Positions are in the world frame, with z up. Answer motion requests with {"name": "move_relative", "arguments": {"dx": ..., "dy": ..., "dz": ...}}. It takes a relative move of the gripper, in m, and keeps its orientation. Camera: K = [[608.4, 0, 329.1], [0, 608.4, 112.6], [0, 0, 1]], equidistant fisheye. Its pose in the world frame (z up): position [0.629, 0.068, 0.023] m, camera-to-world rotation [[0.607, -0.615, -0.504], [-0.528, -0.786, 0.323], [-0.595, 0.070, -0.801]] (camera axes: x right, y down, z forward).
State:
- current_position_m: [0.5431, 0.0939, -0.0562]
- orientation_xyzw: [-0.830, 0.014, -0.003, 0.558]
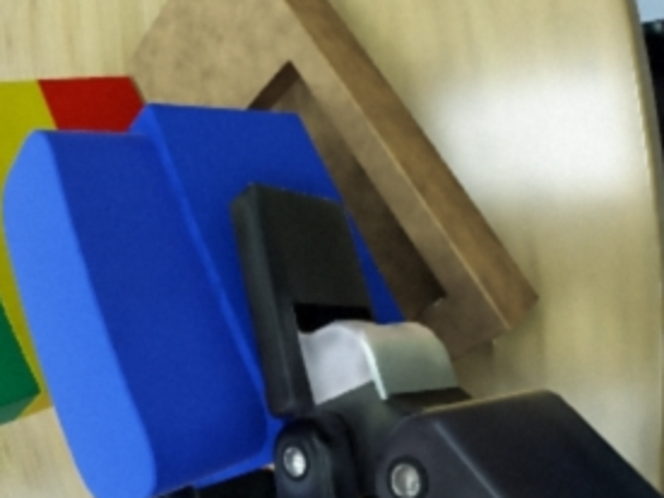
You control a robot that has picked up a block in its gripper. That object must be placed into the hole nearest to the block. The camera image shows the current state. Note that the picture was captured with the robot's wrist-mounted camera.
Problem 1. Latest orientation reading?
[-0.830, 0.014, -0.003, 0.558]
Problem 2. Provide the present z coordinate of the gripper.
-0.0562
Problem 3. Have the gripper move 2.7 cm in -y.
{"name": "move_relative", "arguments": {"dx": 0.0000, "dy": -0.0270, "dz": 0.0000}}
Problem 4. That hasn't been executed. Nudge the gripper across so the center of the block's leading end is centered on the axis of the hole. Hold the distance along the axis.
{"name": "move_relative", "arguments": {"dx": 0.0005, "dy": 0.0130, "dz": 0.0000}}
